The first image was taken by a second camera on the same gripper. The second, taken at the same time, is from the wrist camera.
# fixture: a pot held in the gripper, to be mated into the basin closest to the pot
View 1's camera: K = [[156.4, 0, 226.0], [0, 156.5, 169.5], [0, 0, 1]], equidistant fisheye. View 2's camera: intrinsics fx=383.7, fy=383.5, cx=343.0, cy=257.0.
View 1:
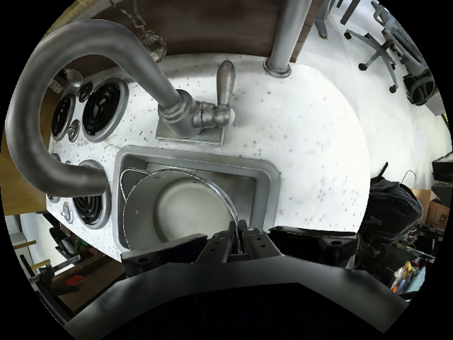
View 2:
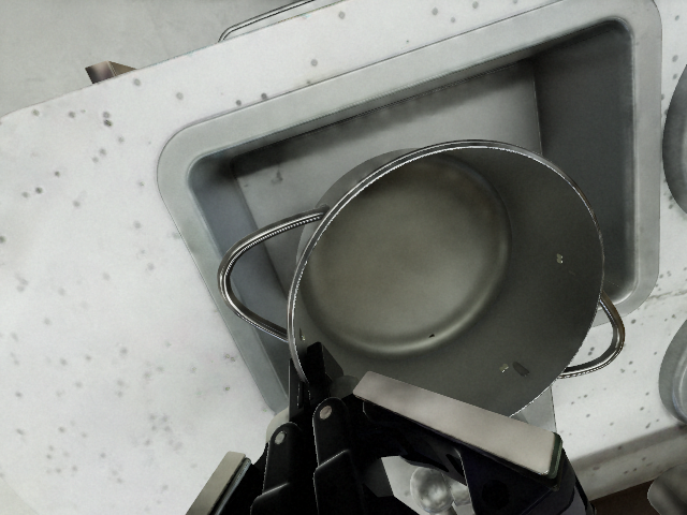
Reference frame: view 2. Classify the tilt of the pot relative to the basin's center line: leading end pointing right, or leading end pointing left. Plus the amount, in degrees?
left, 3 deg
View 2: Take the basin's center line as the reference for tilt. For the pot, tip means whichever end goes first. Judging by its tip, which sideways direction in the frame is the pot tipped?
Left
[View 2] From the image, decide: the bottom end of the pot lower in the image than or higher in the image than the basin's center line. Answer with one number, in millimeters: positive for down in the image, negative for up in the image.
9.0
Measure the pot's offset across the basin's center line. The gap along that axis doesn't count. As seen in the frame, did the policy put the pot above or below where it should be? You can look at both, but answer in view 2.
Below
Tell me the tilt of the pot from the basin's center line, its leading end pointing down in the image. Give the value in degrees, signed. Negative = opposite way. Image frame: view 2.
1
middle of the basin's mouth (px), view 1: [178, 218]
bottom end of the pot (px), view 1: [193, 221]
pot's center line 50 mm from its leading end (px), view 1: [177, 233]
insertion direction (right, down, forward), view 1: [0.07, 0.03, 1.00]
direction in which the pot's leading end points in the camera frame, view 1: [0.13, 0.04, 0.99]
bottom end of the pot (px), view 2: [404, 260]
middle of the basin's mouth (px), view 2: [440, 240]
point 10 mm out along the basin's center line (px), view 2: [447, 245]
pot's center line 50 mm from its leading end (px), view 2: [442, 301]
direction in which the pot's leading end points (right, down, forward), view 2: [-0.17, -0.34, 0.93]
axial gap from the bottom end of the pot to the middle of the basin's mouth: 4.9 mm
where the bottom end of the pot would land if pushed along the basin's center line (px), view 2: [402, 256]
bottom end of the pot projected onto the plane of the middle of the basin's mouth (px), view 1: [194, 220]
